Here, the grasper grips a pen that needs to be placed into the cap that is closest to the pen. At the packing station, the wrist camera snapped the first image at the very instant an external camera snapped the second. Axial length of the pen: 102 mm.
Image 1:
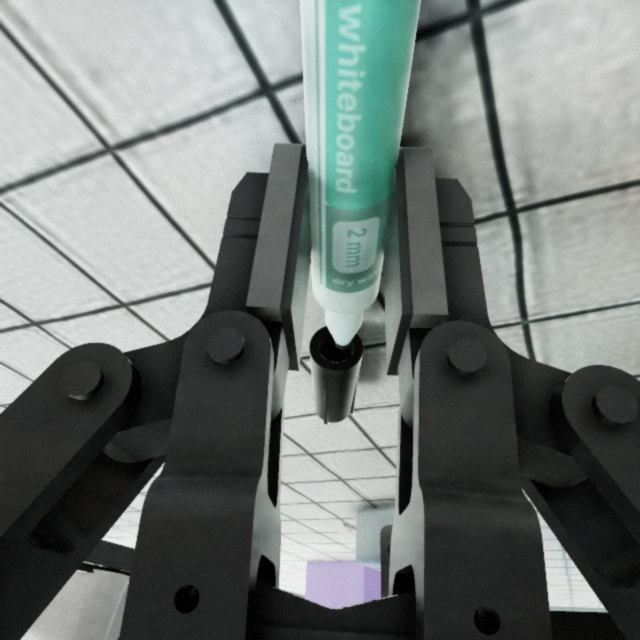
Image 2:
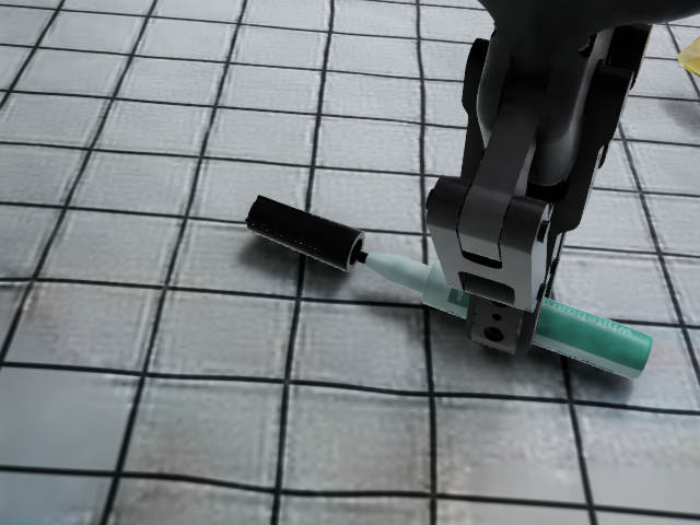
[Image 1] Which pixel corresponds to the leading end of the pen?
(342, 343)
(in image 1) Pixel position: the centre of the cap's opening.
(336, 346)
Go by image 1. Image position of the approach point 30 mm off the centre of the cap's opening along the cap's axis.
(340, 283)
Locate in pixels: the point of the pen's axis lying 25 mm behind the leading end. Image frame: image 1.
(345, 293)
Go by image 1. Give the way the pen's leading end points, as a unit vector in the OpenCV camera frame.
[0.01, 0.54, 0.84]
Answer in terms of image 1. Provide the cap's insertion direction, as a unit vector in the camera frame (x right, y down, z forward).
[0.00, 0.55, 0.83]
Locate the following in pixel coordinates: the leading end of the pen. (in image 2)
(359, 256)
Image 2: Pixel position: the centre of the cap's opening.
(355, 251)
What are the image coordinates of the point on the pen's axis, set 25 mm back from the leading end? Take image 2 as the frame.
(424, 279)
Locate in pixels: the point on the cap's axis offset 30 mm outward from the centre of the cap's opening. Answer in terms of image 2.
(433, 281)
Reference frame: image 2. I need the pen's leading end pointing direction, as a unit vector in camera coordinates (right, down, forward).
[-0.91, -0.33, 0.27]
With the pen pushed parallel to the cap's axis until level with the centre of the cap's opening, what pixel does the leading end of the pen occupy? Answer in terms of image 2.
(353, 254)
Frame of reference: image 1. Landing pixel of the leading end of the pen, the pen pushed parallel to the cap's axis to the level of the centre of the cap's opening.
(342, 347)
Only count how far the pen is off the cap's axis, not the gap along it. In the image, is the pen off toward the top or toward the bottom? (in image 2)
Bottom
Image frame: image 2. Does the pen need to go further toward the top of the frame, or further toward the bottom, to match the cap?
Further toward the top
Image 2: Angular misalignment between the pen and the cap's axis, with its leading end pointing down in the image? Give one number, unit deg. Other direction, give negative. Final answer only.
1
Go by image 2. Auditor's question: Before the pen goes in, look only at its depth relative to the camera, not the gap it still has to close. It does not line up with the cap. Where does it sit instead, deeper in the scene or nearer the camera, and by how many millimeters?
Nearer the camera, 1.4 mm
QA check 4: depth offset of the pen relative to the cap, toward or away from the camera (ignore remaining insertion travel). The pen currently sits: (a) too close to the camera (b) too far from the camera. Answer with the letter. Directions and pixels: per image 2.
a
